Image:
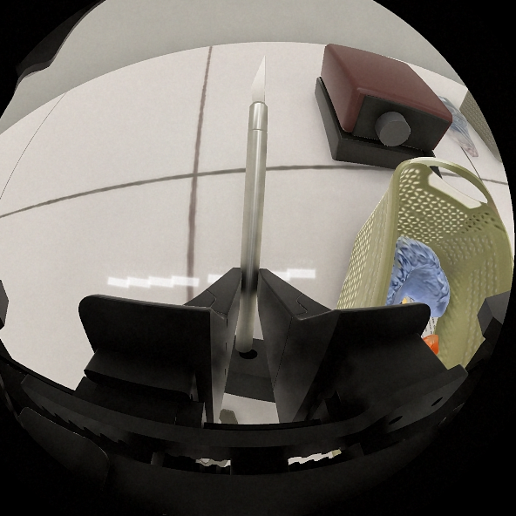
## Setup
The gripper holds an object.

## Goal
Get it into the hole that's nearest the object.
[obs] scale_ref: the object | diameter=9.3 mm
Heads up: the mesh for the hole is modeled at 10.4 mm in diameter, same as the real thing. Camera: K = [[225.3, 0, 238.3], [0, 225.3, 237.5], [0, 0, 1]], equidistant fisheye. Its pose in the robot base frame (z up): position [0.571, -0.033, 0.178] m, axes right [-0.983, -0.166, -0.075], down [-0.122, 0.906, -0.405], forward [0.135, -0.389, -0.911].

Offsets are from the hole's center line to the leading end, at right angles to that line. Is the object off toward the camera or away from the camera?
away from the camera
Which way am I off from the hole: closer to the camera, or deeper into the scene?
Deeper into the scene.
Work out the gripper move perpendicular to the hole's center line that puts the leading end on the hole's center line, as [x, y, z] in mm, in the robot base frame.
[-3.2, 1.1, 2.1]
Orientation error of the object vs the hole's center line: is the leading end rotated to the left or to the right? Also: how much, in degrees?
0°
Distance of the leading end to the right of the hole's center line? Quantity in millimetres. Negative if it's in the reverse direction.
-3.0
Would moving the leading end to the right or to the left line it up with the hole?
Right
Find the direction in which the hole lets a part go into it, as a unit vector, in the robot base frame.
[-0.04, 0.85, -0.53]
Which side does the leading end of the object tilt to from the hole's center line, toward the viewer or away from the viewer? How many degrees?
Away, 1°
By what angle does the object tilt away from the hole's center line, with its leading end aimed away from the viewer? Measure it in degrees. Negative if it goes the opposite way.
1
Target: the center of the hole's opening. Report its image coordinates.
[248, 353]
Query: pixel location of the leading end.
[243, 348]
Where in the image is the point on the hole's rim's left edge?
[238, 352]
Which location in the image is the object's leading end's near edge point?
[242, 353]
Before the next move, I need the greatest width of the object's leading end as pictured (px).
16 px
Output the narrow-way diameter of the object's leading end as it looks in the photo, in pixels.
10 px
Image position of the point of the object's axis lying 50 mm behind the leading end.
[249, 265]
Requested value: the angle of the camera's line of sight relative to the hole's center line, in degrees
53°
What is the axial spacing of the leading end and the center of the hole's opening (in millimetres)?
1.4 mm
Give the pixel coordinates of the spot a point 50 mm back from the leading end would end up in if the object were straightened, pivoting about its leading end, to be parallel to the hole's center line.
[250, 265]
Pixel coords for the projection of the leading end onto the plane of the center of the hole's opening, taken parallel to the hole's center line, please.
[243, 350]
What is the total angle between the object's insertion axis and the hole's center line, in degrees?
1°
